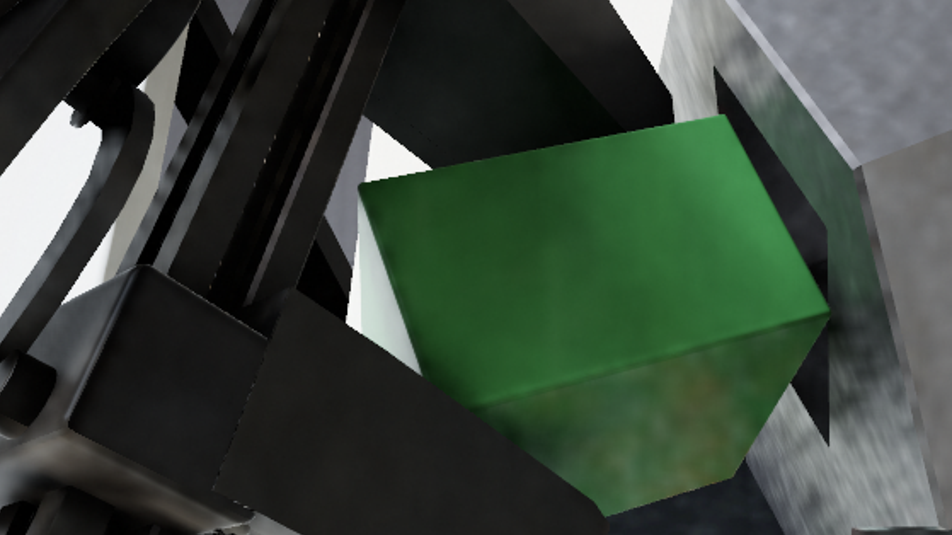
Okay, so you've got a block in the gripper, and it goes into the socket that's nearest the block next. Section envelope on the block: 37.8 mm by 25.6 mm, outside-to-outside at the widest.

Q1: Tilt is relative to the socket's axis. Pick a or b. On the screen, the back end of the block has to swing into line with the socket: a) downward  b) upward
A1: a
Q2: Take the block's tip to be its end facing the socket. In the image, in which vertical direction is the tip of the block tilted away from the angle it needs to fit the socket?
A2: Down
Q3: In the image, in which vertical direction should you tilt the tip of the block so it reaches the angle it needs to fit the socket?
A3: Up
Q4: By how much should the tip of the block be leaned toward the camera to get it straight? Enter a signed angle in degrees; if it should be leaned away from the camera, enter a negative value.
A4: 13.3°
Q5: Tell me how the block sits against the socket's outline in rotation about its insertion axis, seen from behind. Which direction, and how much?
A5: Clockwise, 12.2 degrees
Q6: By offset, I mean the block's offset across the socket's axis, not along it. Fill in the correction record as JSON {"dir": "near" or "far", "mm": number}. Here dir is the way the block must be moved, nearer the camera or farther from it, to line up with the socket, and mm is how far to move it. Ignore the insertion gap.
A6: {"dir": "near", "mm": 3.0}
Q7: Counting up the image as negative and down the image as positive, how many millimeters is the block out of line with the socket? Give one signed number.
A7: +2.6 mm
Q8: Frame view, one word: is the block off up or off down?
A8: down
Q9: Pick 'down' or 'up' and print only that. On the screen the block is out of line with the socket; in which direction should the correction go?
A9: up
